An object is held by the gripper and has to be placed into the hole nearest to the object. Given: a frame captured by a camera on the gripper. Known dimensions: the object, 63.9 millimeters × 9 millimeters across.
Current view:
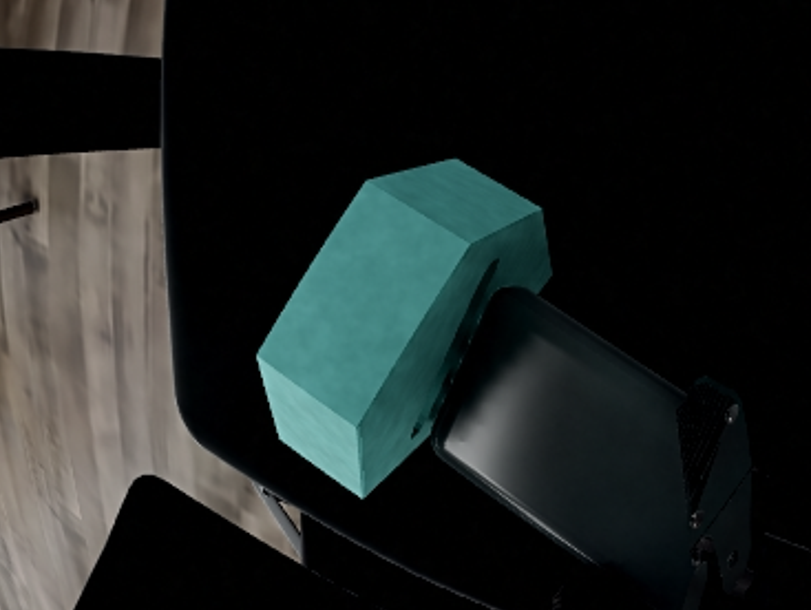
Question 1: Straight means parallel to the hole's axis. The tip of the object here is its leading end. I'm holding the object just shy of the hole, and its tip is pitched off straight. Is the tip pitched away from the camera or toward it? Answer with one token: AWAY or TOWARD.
AWAY

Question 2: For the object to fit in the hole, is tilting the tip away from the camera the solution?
No

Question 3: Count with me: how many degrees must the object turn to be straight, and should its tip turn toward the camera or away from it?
7 degrees, toward the camera.

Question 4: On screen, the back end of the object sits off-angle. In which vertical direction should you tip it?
Up

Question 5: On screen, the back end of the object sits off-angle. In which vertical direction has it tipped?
Down

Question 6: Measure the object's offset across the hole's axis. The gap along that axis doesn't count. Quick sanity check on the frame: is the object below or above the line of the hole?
Below
